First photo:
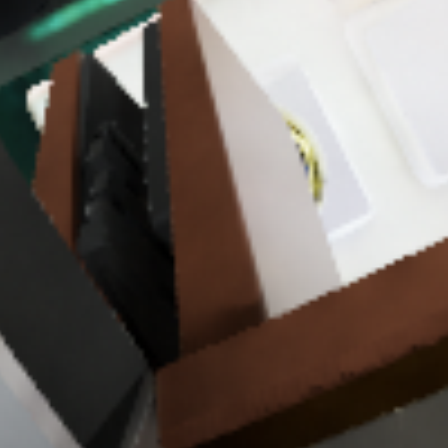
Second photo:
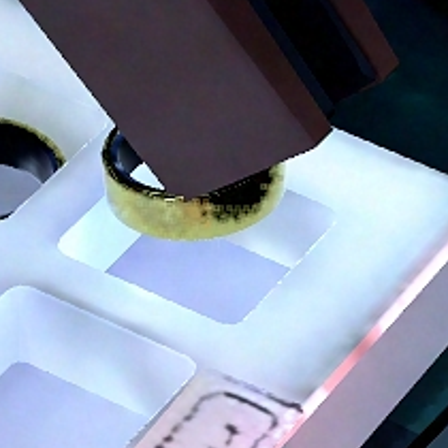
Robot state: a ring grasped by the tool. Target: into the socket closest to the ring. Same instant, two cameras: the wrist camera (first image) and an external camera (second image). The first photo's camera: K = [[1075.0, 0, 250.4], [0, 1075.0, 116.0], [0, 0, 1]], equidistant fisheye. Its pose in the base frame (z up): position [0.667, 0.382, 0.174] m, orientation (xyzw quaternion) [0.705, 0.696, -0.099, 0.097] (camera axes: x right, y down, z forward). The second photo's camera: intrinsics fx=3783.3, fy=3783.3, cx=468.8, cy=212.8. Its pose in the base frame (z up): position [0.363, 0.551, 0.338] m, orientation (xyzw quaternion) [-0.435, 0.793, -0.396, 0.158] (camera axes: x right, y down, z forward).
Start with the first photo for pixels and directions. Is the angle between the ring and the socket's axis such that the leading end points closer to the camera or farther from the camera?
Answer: Farther

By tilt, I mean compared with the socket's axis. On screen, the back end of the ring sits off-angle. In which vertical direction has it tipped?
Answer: Down

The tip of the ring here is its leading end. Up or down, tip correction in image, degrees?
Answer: Down 8°
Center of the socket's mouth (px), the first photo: (255,173)
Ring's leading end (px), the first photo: (248,176)
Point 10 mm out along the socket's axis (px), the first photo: (236,177)
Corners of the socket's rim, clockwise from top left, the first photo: (142,134), (293,51), (376,214), (219,292)
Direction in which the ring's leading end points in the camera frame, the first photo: [0.20, -0.13, 0.97]
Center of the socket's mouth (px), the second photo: (199,230)
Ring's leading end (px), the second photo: (196,190)
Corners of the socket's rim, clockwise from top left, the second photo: (53,247), (165,139), (341,213), (235,327)
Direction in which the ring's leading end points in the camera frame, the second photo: [0.04, 0.81, 0.58]
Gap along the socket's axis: 7.1 mm
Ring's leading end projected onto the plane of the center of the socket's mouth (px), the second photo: (193,232)
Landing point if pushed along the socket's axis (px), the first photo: (261,173)

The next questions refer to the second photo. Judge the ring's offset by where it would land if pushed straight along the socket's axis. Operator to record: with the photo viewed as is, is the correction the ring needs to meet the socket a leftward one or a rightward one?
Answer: Rightward

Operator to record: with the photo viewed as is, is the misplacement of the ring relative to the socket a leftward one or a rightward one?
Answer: Leftward
